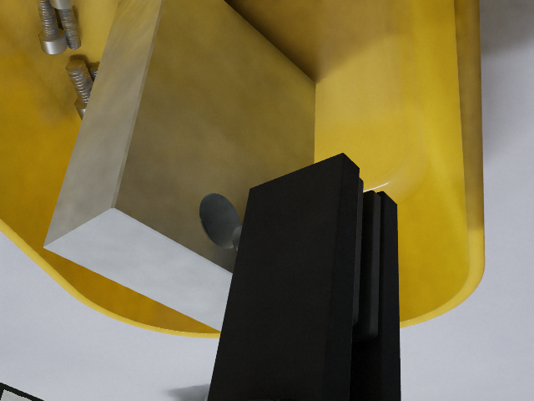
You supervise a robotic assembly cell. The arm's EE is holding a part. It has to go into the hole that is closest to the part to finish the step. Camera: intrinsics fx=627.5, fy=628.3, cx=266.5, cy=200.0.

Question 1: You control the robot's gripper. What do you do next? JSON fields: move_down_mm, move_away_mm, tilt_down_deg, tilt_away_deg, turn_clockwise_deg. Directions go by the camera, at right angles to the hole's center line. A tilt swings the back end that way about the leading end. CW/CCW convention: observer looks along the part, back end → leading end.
{"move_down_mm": -8.2, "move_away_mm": -1.3, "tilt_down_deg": 0, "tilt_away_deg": -4, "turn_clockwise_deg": 0}
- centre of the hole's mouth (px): (221, 220)
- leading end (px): (243, 244)
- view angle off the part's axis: 55.4°
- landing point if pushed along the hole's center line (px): (236, 247)
